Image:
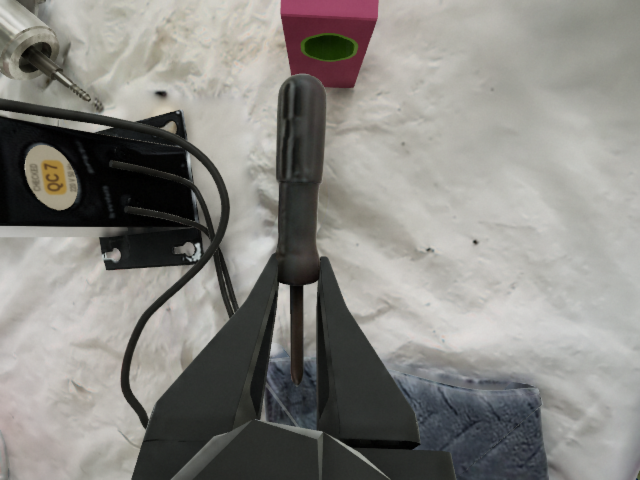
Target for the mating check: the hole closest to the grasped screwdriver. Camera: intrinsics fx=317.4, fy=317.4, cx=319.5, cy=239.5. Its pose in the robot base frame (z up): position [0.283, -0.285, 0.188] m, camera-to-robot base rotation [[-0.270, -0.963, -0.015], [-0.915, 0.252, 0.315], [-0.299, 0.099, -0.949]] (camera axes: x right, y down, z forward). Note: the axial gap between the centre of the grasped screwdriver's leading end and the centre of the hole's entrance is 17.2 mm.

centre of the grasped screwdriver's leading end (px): (303, 77)
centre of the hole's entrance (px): (329, 48)
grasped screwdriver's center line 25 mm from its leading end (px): (301, 141)
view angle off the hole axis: 65°
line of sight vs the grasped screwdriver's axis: 71°
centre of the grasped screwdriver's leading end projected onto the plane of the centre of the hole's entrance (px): (304, 31)

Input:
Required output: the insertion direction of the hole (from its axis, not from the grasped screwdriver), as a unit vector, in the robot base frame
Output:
[0.95, -0.32, 0.00]

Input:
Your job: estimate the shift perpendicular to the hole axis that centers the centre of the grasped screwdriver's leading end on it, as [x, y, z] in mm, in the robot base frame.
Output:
[-1.8, -5.5, -15.5]

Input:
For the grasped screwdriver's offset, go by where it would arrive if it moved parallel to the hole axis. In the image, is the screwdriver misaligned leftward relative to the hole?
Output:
Yes

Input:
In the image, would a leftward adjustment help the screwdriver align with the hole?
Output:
No

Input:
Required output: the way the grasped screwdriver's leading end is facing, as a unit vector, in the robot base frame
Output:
[0.95, -0.33, 0.03]

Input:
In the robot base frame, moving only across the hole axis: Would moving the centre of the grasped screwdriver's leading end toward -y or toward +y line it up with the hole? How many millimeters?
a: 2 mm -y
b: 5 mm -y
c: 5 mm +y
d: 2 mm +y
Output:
b

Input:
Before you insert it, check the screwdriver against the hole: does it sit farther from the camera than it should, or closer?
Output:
Closer

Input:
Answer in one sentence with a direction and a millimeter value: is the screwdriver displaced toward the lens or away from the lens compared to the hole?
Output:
It is displaced 13 mm toward the lens.

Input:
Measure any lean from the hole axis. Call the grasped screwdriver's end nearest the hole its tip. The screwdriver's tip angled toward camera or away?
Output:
toward

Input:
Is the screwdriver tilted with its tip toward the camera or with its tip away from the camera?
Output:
It's tilted 2° with its tip toward the camera.

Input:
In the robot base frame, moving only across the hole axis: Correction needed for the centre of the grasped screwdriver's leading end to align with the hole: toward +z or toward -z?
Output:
-z
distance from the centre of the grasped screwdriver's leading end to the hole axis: 17 mm
